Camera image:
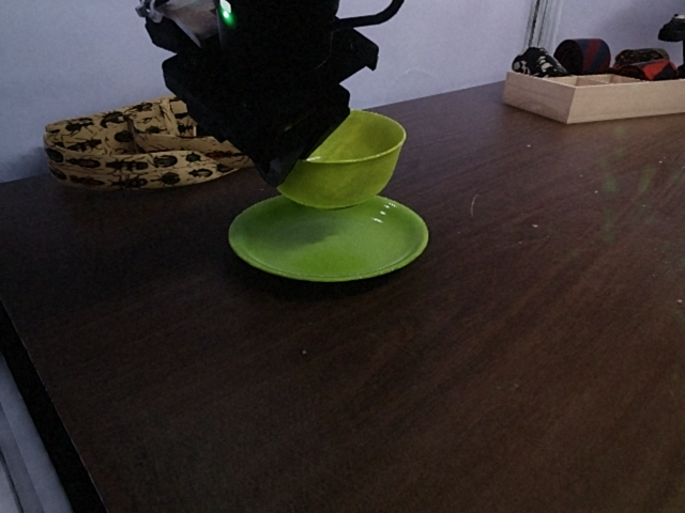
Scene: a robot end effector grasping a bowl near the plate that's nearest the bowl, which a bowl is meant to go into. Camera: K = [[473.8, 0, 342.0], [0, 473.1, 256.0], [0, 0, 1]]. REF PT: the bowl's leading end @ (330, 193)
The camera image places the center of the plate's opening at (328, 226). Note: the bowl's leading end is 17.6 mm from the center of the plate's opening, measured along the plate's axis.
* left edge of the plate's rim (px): (235, 226)
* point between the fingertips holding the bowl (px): (276, 176)
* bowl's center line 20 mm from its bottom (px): (330, 170)
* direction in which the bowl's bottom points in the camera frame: [0.00, 0.82, 0.57]
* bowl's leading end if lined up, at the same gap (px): (328, 205)
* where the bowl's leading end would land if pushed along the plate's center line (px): (330, 213)

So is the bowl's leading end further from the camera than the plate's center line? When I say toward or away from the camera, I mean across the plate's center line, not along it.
yes

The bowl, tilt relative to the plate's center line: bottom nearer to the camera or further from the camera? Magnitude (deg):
5° further

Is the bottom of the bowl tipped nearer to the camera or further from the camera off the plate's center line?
further
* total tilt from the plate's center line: 5°
